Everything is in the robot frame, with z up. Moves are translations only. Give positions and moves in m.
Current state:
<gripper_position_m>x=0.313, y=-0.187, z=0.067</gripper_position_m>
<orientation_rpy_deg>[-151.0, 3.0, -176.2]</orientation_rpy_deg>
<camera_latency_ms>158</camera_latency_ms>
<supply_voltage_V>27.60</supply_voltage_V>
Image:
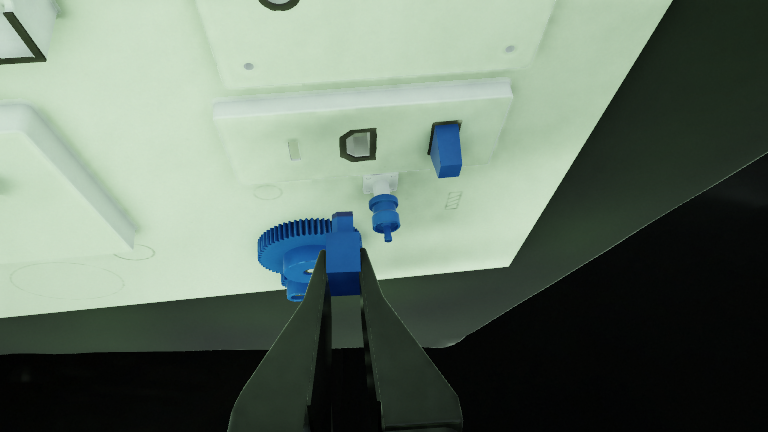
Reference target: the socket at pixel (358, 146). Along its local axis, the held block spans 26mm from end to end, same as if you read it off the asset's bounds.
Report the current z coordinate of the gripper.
0.067 m
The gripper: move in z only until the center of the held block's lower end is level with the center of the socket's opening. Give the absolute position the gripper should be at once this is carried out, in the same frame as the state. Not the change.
x=0.313, y=-0.187, z=0.031
